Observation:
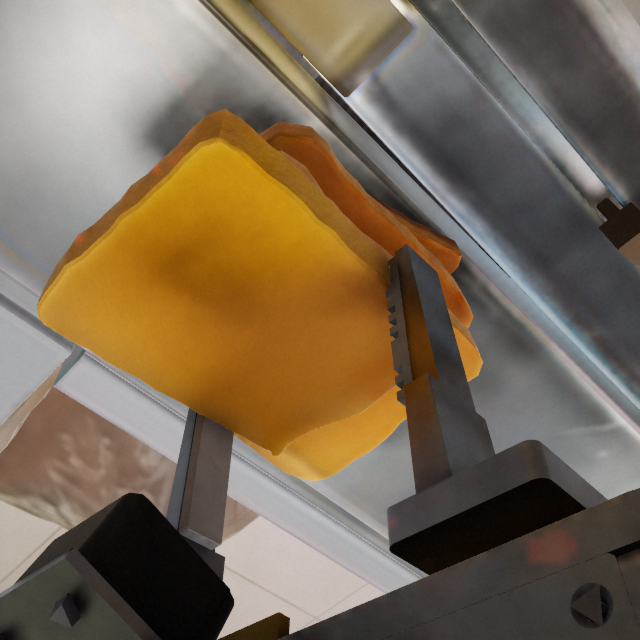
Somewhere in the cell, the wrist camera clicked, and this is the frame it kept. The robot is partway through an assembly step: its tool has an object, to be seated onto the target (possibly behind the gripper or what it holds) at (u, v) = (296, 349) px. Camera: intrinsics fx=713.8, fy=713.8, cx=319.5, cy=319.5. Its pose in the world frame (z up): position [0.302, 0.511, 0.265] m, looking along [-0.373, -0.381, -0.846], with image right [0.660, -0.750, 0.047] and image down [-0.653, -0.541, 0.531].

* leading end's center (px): x=253, y=295

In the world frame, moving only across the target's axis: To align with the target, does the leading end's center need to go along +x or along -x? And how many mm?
-x, 13.9 mm
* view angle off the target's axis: 34 degrees
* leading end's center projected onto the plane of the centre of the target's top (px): x=255, y=265

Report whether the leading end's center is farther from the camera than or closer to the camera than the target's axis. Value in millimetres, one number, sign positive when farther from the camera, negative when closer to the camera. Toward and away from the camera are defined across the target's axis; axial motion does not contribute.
-27.4

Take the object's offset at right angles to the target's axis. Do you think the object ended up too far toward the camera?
Yes

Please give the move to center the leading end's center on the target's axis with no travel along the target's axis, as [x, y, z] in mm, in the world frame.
[-13.9, -26.3, 0.0]
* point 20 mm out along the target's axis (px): x=297, y=391
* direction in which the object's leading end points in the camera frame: [-0.01, -0.68, 0.73]

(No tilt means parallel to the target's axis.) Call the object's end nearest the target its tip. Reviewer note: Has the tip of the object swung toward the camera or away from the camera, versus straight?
The tip has swung 11° toward the camera.

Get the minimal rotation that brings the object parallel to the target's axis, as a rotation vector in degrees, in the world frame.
[-5, 10, 0]

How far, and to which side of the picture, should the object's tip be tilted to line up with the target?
2° to the left

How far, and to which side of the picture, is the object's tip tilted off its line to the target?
2° to the right

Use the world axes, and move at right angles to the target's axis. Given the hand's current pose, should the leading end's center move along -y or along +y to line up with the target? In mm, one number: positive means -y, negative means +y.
26.3
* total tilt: 11 degrees
